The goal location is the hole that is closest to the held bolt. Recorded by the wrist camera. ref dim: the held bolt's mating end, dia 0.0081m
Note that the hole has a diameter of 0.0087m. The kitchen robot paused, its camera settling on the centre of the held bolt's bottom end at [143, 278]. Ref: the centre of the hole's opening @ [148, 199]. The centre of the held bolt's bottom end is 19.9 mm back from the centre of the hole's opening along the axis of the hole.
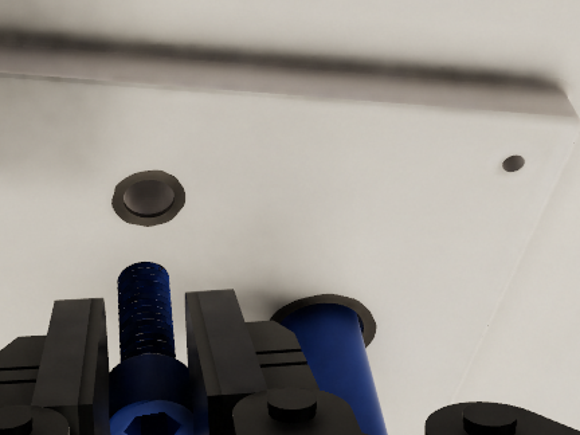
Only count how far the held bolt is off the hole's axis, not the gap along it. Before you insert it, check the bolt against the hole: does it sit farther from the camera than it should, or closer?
Closer
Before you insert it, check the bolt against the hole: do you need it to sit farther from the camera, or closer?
Farther
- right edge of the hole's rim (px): [174, 197]
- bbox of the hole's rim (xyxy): [123, 179, 174, 218]
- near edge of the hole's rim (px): [147, 179]
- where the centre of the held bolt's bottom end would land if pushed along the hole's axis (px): [137, 192]
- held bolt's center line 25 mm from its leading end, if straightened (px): [151, 409]
